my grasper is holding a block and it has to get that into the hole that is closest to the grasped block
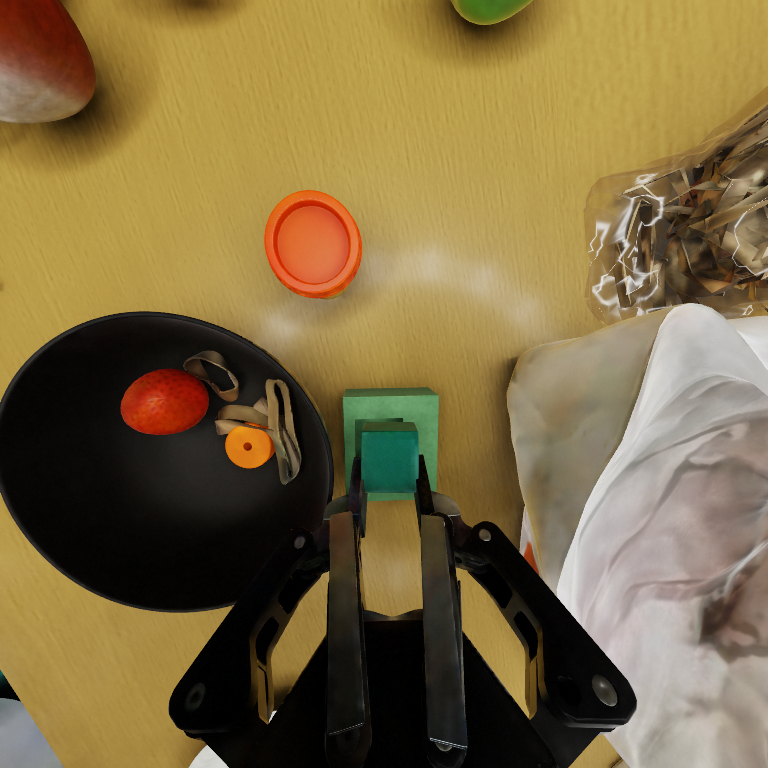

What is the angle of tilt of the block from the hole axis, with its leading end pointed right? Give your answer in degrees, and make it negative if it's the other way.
6

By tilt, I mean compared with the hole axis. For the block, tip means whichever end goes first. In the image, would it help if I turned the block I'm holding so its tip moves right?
No

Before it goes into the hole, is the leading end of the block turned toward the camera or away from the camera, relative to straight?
away

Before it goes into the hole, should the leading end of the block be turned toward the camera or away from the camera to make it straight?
toward

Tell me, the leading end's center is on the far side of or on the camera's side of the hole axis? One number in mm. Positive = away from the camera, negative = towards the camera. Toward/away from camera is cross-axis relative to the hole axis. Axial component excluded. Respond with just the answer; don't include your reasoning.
-2.8

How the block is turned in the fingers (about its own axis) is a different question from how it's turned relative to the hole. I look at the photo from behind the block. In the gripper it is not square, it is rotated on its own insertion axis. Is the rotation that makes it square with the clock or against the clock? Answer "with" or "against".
against
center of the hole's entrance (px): (379, 444)
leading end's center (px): (390, 448)
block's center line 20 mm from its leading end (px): (389, 459)
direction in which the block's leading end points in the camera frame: [0.05, -0.07, 1.00]
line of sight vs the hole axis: 22 degrees
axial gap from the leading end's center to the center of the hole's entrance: 17.0 mm
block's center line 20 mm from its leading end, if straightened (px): (393, 463)
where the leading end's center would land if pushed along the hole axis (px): (388, 438)
